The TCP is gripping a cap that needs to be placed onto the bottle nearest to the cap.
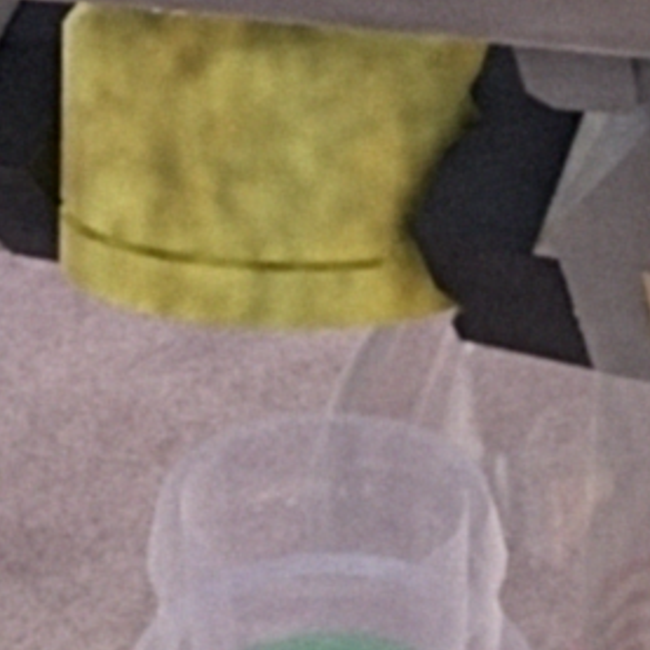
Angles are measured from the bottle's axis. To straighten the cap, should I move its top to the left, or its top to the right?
Top to the left
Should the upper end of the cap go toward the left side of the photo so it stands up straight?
Yes
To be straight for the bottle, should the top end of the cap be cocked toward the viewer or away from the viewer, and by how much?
Toward the viewer, 9°
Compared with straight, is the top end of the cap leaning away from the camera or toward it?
Away
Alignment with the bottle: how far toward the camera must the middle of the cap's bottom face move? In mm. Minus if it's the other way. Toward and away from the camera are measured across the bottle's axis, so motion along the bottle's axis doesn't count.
+5.1
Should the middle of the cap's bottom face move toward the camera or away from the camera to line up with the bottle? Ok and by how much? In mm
5.1 mm toward
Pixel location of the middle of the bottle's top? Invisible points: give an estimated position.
(322,495)
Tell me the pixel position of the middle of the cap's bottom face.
(271,262)
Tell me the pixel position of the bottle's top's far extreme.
(317,410)
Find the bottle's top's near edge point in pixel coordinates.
(328,599)
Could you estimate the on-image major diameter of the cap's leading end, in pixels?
425
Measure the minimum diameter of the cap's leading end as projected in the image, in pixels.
117
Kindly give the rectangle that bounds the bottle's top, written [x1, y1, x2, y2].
[155, 411, 492, 598]
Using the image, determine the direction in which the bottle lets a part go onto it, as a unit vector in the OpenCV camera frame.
[0.07, 0.89, 0.46]
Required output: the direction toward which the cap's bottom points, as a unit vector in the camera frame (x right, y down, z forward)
[-0.02, 0.95, 0.32]
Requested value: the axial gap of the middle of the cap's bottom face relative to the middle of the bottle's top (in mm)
17.2
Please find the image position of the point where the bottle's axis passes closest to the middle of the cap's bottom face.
(315,290)
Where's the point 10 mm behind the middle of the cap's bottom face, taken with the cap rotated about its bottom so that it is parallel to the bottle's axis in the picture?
(265,133)
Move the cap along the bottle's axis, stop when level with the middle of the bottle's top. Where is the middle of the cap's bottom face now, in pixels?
(281,461)
